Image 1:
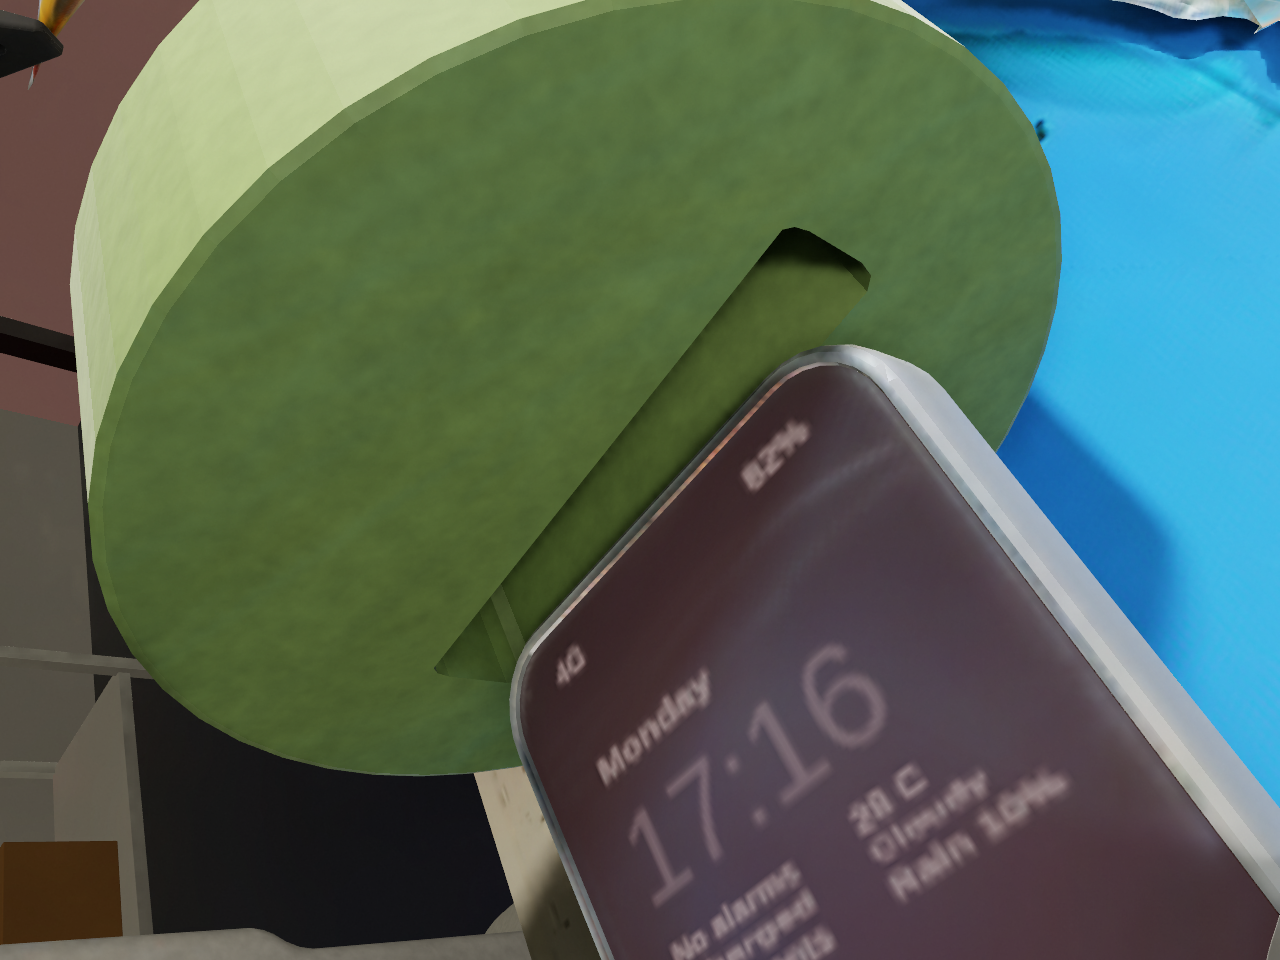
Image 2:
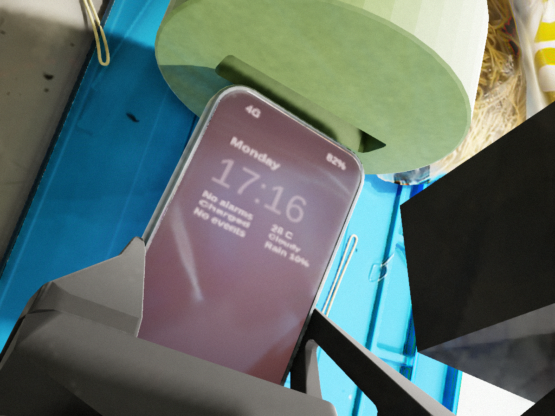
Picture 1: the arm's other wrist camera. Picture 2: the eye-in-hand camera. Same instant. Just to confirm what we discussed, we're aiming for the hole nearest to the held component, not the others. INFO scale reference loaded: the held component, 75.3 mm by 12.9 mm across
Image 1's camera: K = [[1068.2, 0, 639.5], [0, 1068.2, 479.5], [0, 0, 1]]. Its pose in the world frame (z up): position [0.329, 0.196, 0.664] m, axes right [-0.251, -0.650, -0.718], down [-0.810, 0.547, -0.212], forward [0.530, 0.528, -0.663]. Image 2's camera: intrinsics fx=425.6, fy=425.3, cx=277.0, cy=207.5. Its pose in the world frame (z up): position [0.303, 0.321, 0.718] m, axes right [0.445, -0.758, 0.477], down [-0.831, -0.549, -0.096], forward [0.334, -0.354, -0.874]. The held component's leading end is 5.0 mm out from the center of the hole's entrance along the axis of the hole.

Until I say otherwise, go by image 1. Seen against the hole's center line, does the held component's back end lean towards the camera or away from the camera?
Away
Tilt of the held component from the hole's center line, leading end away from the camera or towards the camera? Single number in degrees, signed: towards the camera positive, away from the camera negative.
8
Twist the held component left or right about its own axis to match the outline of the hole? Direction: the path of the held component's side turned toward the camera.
Right
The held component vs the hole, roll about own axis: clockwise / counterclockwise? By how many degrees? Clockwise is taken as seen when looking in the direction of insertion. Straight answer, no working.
Counterclockwise, 2°
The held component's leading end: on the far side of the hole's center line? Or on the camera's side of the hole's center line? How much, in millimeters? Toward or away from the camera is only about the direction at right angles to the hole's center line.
Far side, 1.5 mm
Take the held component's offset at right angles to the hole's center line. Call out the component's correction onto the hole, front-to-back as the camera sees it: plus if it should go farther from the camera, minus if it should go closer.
-1.5 mm
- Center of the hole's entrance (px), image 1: (638,488)
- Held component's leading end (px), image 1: (667,515)
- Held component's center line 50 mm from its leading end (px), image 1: (868,873)
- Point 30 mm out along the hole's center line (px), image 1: (738,666)
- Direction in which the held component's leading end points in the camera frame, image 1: [-0.41, -0.75, 0.52]
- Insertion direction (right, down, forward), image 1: [-0.38, -0.68, 0.63]
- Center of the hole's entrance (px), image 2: (304,110)
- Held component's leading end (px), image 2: (299,122)
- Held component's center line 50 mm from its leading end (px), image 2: (252,229)
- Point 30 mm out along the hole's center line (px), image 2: (285,174)
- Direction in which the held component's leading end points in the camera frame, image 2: [0.39, -0.90, 0.18]
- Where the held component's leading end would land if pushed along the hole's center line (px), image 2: (302,112)
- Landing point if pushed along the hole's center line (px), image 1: (652,489)
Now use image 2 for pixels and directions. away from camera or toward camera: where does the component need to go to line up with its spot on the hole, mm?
toward camera, 2.2 mm
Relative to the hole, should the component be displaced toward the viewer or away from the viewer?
Toward the viewer
